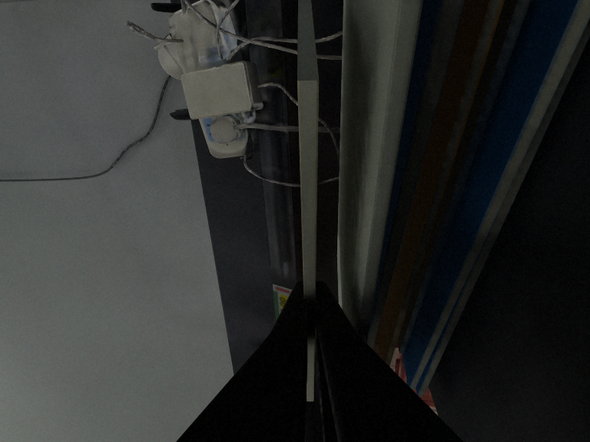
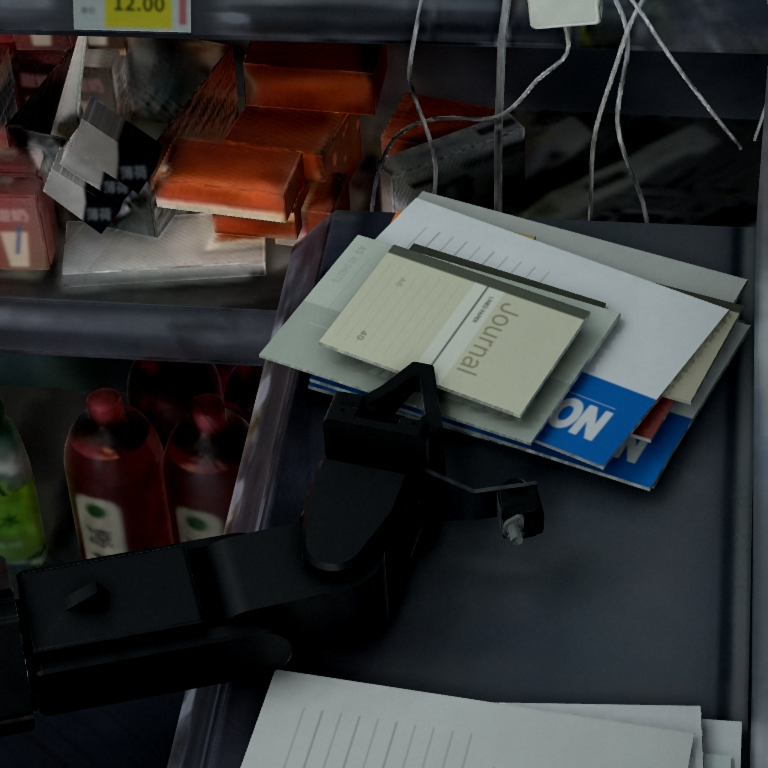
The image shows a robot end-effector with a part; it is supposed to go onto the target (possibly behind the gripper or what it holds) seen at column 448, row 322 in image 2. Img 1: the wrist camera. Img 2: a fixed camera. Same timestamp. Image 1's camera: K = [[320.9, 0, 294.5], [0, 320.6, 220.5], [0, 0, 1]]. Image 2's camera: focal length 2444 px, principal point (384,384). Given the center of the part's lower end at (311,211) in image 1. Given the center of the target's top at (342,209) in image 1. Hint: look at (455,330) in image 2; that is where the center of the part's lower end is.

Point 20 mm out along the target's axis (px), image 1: (301,209)
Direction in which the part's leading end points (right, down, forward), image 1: [1.00, -0.01, -0.04]
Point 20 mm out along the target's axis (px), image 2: (447,299)
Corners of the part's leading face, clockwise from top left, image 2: (394,247), (590,314), (520,418), (319,345)
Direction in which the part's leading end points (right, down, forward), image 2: [0.04, 0.69, 0.72]
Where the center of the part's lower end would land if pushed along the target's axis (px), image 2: (455,345)
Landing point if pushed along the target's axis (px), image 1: (344,211)

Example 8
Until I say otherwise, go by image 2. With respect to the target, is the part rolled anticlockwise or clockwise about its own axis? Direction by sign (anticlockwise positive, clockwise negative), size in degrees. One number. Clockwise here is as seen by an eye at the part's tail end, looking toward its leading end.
-1

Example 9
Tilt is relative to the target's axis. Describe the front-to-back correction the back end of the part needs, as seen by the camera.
Leaning away from the camera

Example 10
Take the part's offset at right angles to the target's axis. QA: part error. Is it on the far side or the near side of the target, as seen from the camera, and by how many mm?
Near side, 24 mm

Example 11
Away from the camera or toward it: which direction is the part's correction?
Away from the camera.

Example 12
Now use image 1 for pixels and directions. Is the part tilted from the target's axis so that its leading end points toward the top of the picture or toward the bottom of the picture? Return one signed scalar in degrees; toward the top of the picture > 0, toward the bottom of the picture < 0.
1

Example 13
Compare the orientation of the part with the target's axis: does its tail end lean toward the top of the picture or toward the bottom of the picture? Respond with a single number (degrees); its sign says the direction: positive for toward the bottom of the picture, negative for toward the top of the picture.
1
